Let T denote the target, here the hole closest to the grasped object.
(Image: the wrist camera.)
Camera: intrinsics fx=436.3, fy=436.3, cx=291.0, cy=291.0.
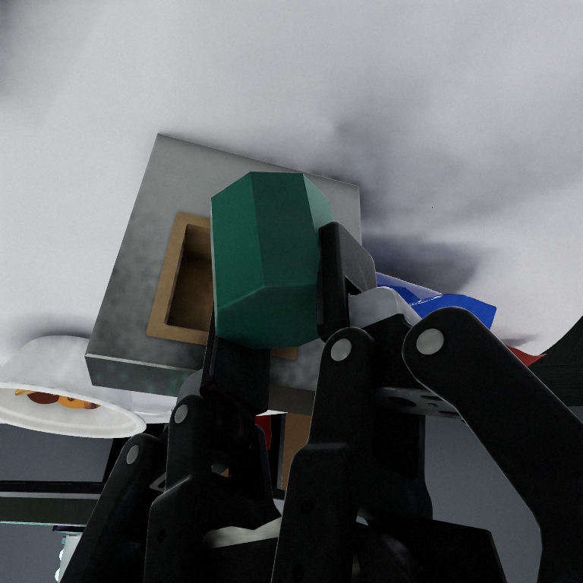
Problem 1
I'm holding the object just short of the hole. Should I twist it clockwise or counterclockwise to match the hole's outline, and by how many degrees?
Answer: Clockwise, 11 degrees.
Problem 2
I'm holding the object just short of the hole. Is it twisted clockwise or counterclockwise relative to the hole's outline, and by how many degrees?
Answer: Counterclockwise, 11 degrees.
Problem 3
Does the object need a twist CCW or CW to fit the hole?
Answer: It needs an 11° twist CW.
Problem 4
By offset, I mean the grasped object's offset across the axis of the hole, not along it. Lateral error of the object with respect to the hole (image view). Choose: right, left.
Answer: Right
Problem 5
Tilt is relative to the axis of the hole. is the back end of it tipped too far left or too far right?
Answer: left
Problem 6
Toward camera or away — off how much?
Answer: 10.9 mm toward the camera.
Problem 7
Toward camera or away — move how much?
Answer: 10.9 mm away from the camera.
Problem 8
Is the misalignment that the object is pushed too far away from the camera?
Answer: No
